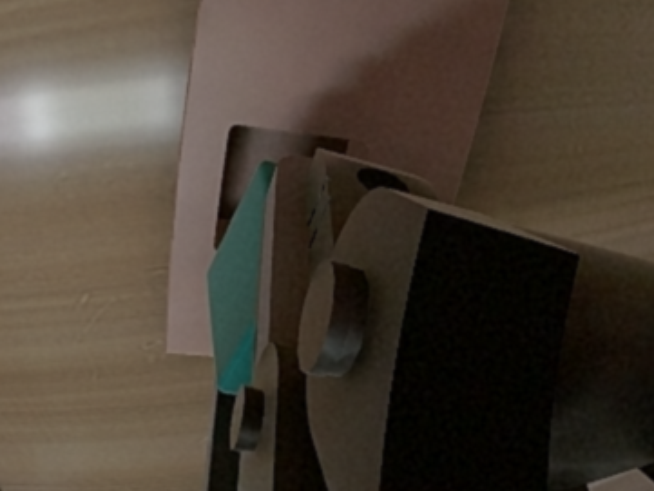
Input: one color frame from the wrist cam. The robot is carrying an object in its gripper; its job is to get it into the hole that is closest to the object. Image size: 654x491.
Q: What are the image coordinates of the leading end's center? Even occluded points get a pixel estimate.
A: (301, 237)
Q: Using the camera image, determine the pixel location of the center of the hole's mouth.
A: (290, 198)
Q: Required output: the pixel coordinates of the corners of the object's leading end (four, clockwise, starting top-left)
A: (260, 154), (402, 198), (334, 301), (203, 274)
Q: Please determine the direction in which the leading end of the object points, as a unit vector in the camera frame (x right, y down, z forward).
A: [-0.24, -0.55, 0.80]
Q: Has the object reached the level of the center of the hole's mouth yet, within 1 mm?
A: no
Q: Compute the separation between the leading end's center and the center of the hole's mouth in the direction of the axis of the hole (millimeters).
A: 16.1 mm
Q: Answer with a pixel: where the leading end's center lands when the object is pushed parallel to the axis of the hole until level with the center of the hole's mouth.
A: (290, 198)
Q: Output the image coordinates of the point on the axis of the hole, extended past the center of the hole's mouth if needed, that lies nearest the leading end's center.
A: (301, 236)
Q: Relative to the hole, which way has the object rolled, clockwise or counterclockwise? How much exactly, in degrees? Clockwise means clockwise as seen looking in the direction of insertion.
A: clockwise, 13°
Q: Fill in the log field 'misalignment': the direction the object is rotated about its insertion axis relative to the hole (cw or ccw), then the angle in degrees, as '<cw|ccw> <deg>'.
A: cw 13
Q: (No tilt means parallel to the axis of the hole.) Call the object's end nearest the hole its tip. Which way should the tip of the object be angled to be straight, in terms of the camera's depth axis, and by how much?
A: Away from the camera, 12°
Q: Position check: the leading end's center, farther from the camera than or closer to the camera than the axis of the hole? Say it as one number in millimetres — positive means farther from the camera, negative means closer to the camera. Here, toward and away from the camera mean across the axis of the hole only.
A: +0.1
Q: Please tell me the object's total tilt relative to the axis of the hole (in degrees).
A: 12°
